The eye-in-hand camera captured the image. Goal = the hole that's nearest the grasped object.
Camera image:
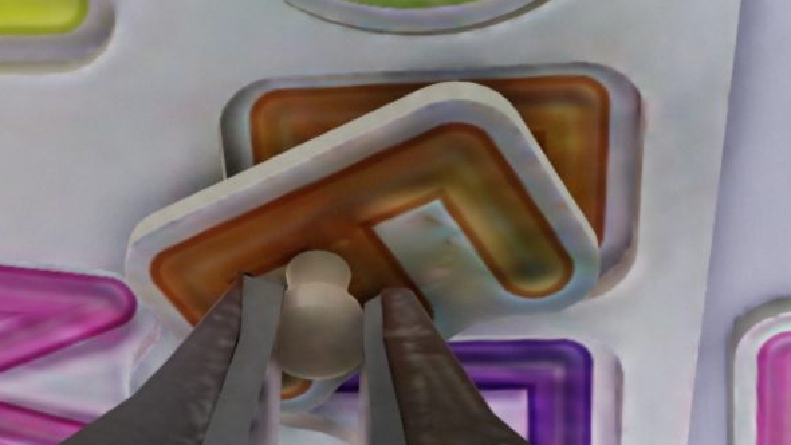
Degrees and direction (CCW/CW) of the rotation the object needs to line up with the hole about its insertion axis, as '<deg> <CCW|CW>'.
27 CW
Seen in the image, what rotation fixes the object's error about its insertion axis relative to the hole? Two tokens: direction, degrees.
clockwise 27
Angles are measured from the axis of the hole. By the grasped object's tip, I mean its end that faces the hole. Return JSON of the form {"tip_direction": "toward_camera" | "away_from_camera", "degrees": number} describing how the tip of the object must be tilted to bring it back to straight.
{"tip_direction": "away_from_camera", "degrees": 6}
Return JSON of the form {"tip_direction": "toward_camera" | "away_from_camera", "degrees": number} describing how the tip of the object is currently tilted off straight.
{"tip_direction": "toward_camera", "degrees": 6}
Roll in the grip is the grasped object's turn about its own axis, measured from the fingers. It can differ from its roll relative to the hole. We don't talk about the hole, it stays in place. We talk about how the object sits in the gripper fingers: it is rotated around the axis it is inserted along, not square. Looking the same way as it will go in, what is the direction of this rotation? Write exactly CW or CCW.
CCW
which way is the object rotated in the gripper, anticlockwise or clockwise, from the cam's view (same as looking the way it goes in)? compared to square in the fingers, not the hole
anticlockwise
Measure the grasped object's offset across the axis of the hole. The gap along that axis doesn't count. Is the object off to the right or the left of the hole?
It's off to the left.
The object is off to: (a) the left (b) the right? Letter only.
a
